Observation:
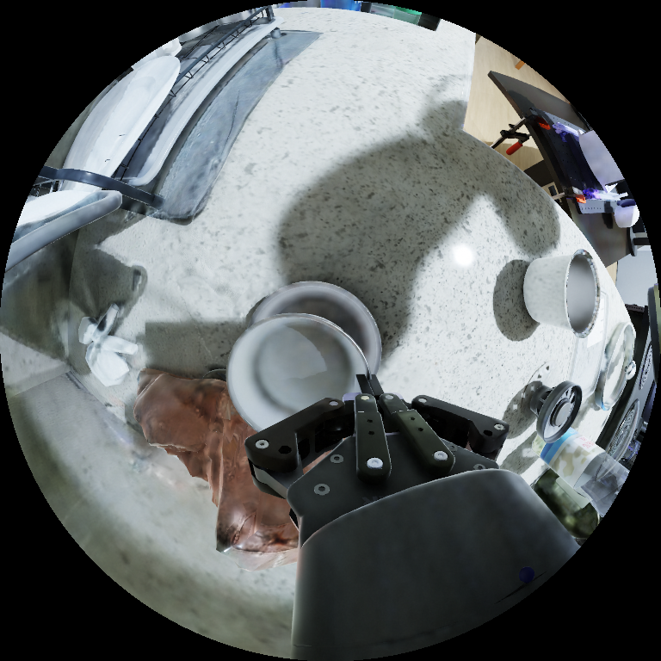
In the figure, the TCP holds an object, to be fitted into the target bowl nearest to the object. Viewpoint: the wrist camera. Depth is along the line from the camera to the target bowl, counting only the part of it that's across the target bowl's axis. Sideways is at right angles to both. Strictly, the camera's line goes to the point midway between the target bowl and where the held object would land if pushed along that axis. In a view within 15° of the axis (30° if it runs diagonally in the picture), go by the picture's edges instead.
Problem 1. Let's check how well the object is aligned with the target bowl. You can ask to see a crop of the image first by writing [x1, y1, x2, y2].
[210, 210, 450, 450]
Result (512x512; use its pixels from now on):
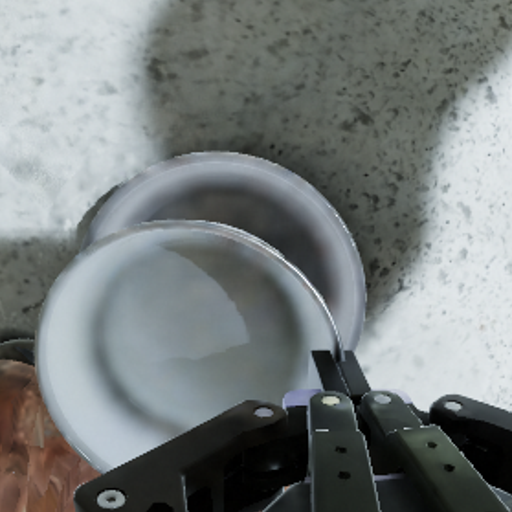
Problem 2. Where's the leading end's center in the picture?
(199, 338)
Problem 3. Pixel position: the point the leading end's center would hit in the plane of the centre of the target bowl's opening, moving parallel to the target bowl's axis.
(203, 329)
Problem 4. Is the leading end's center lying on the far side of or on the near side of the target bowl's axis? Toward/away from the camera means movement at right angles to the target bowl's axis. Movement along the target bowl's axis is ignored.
Far side
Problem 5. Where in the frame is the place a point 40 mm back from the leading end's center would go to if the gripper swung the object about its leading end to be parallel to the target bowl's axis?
(183, 377)
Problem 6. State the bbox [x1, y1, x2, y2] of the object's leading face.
[97, 231, 307, 430]
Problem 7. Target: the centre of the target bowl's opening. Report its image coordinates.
(215, 305)
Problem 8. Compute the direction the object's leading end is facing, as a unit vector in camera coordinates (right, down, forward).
[0.03, -0.20, 0.98]
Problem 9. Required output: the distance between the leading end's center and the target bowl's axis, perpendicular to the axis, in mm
12 mm
